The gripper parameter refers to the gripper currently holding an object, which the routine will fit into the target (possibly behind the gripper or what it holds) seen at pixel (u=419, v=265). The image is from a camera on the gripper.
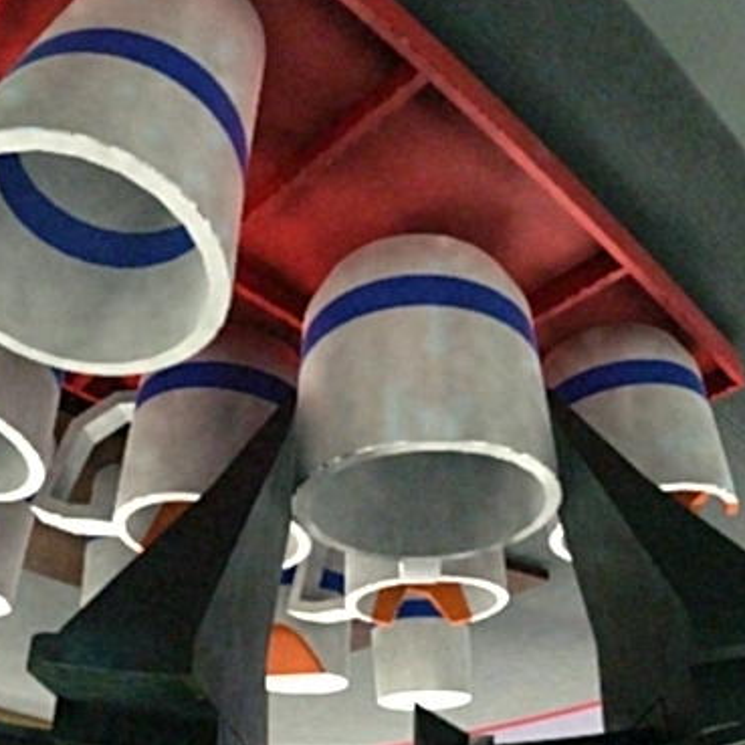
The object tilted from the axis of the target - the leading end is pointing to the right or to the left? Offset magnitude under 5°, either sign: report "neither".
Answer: neither

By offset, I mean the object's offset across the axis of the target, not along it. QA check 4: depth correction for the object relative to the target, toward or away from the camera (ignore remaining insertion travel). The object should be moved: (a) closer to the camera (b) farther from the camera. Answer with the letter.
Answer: a

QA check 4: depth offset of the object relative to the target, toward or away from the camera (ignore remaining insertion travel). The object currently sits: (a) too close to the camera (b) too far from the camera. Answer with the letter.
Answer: b

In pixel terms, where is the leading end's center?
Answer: (416, 303)

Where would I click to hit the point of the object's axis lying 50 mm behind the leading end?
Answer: (425, 477)

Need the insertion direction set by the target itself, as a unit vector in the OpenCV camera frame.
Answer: [-0.09, -0.77, 0.63]

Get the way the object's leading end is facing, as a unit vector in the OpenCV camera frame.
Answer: [-0.10, -0.76, 0.64]

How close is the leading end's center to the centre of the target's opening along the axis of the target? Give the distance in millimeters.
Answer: 4.9 mm

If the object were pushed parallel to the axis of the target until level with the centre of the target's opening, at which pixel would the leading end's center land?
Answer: (415, 289)
